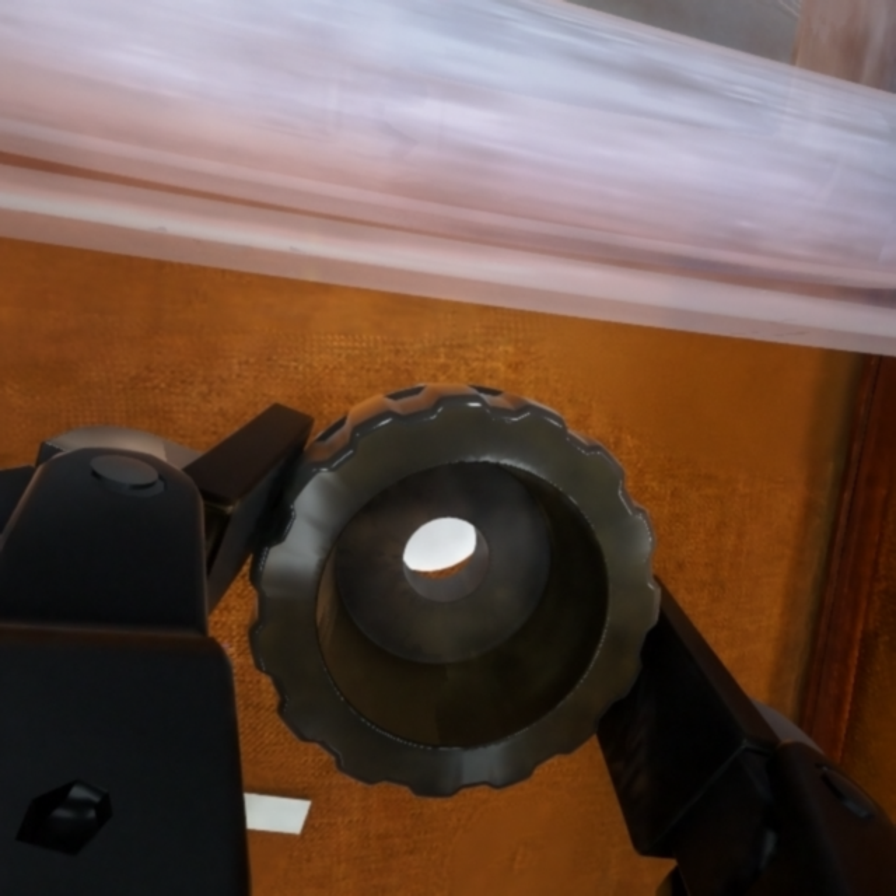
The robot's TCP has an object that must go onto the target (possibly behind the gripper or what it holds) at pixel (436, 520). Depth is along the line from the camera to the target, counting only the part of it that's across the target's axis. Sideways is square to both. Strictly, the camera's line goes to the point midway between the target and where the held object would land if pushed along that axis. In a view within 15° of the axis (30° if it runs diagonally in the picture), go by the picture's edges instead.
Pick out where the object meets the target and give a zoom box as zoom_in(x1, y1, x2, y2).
zoom_in(110, 320, 650, 860)
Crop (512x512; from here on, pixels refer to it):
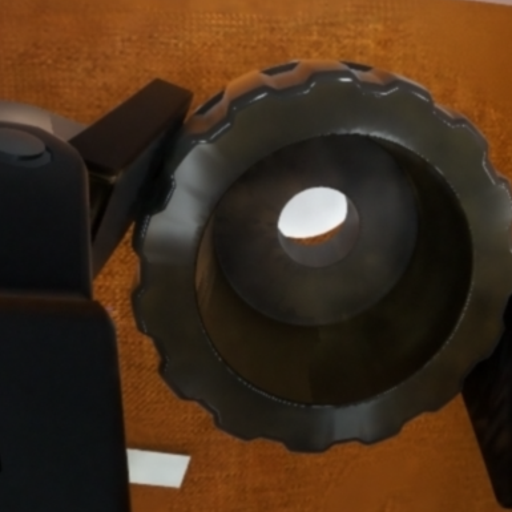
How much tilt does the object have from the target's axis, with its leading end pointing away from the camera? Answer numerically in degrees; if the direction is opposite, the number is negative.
1
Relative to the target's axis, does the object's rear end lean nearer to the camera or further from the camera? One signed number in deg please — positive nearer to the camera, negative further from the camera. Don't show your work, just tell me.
1
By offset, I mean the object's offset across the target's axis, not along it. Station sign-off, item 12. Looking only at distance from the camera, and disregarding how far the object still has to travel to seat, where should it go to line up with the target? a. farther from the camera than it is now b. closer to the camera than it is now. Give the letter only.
a
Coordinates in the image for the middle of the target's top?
[309, 189]
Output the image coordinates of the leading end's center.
[310, 208]
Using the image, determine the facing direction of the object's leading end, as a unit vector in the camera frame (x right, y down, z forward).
[-0.16, -0.12, 0.98]
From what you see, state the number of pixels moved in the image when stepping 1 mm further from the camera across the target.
3.9
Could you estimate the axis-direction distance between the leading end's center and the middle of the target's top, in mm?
18.6
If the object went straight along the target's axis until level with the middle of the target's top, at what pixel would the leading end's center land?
[299, 183]
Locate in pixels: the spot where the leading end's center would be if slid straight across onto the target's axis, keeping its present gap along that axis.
[322, 215]
